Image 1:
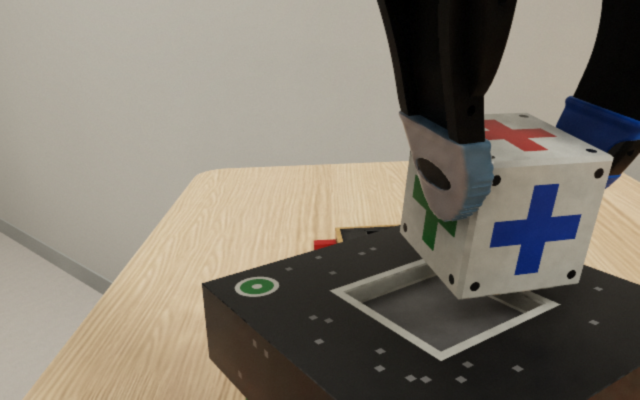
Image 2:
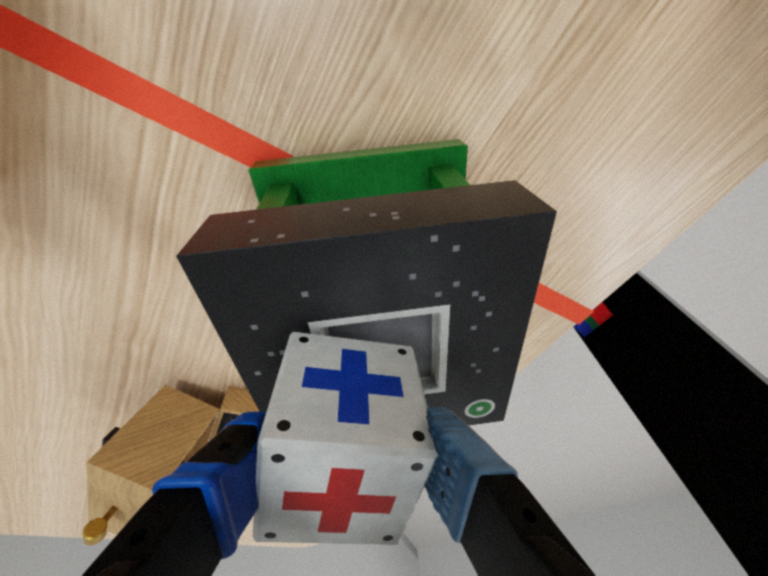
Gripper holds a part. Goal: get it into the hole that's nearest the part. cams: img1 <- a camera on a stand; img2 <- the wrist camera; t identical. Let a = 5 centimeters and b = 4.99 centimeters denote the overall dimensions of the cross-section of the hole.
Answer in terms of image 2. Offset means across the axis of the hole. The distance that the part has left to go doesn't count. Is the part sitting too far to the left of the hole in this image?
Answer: Yes
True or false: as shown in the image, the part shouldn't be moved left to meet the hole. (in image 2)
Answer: True
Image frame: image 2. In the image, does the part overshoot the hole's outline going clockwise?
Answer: Yes.
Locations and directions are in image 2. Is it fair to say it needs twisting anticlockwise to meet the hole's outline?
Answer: Yes
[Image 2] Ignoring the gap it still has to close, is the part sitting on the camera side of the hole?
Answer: Yes
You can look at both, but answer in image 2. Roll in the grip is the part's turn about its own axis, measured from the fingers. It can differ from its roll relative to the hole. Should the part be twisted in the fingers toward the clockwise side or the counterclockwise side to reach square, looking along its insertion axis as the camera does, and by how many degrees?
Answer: the counterclockwise side, 9 degrees
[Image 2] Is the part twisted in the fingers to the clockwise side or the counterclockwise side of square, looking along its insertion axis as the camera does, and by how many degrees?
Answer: the clockwise side, 9 degrees
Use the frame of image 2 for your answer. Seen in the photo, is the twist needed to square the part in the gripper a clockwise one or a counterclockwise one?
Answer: It's a counterclockwise twist.
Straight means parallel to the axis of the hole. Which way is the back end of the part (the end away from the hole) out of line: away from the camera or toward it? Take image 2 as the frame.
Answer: Toward it
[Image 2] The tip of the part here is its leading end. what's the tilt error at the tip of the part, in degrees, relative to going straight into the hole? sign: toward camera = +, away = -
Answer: -8°
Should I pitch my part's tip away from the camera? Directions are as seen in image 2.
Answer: No.
